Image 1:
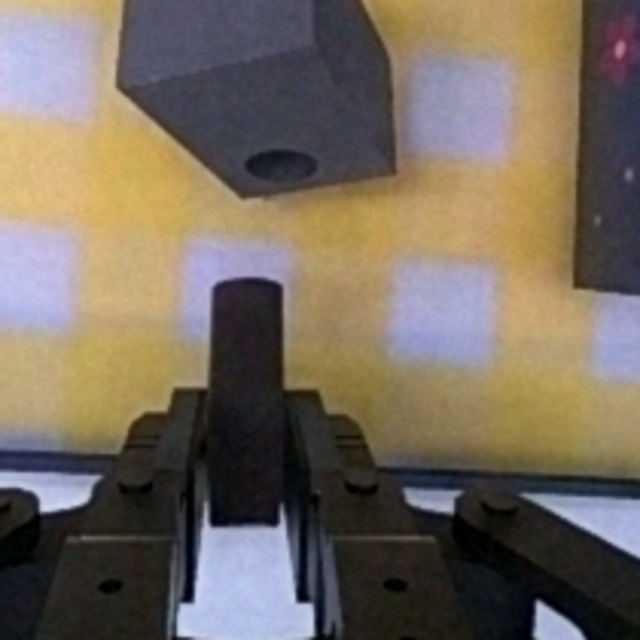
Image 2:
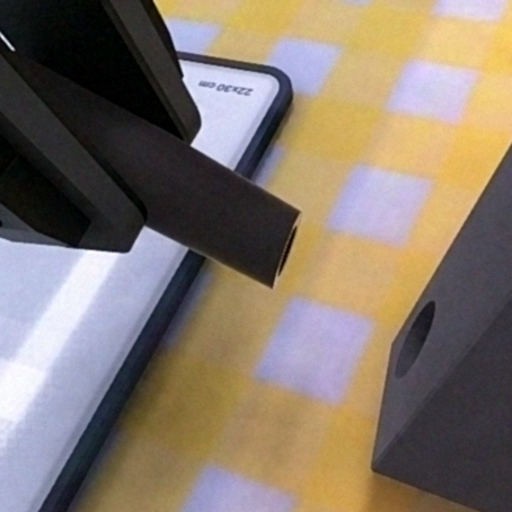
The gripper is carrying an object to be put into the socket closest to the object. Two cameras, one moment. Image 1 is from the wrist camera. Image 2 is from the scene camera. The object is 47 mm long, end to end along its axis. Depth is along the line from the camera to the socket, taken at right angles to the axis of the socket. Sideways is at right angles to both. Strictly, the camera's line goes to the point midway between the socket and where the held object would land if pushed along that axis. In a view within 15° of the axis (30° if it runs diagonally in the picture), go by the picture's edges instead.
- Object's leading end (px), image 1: (247, 287)
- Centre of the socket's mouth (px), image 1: (281, 166)
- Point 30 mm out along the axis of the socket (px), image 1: (280, 295)
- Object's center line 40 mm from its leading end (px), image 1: (245, 486)
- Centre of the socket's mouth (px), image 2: (414, 340)
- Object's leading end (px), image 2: (289, 251)
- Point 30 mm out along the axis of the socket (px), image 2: (265, 270)
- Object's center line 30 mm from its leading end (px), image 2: (118, 160)
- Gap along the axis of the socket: 2.79 cm
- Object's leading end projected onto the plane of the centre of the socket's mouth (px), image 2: (419, 315)
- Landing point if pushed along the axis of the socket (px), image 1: (250, 168)
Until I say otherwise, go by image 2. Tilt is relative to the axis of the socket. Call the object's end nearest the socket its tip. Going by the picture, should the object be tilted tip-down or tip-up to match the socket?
tip-up
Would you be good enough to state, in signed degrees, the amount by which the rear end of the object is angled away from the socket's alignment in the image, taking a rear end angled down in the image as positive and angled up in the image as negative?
-2°
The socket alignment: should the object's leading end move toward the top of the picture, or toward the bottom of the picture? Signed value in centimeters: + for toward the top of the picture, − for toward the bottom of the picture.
-0.48
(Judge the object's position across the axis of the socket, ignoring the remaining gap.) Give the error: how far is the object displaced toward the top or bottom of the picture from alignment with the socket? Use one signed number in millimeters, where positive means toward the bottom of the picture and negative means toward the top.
-4.8 mm
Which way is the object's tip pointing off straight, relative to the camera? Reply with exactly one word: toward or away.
away
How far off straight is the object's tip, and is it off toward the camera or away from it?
5°, away from the camera
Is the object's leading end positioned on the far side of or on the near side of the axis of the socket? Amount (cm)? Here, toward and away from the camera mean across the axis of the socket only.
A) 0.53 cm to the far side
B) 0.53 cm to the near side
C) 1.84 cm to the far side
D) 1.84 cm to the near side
A
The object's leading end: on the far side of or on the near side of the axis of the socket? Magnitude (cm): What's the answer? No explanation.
Far side, 0.53 cm
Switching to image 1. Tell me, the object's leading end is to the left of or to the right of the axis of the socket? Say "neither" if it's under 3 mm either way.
Left
